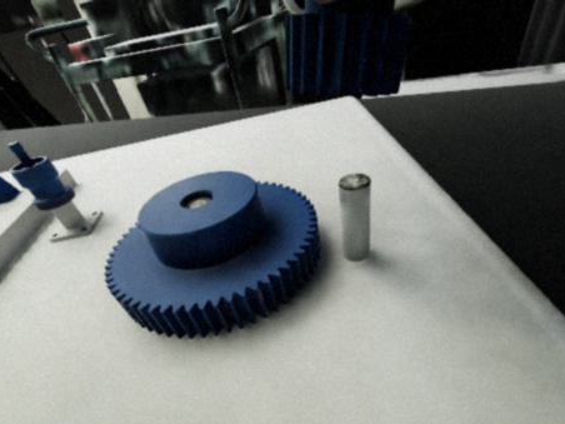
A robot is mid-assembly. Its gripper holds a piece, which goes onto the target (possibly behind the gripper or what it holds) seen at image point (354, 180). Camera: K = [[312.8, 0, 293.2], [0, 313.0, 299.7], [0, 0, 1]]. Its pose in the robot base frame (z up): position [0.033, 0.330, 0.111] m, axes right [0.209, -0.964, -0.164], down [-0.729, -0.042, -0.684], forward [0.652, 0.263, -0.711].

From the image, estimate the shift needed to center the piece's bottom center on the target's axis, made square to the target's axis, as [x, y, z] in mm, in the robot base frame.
[0.6, -2.0, 0.0]
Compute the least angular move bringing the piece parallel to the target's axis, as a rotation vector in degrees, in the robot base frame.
[-9, -9, 0]
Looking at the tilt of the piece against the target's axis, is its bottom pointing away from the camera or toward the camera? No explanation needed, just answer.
toward
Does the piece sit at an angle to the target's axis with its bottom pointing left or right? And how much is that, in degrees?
left, 9°
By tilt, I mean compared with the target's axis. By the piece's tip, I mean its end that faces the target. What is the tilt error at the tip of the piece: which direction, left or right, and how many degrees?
Left, 9°
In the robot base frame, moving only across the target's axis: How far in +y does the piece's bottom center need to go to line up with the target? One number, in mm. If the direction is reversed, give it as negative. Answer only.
-2.0
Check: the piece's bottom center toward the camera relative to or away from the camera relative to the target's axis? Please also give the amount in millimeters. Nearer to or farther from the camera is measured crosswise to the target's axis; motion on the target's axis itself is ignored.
toward, 0.4 mm
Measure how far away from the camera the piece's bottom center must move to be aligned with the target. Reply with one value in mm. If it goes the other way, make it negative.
0.4
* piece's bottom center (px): (341, 89)
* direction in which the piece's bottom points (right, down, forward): [-0.01, 0.77, 0.64]
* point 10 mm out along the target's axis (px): (353, 135)
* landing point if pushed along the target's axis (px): (345, 182)
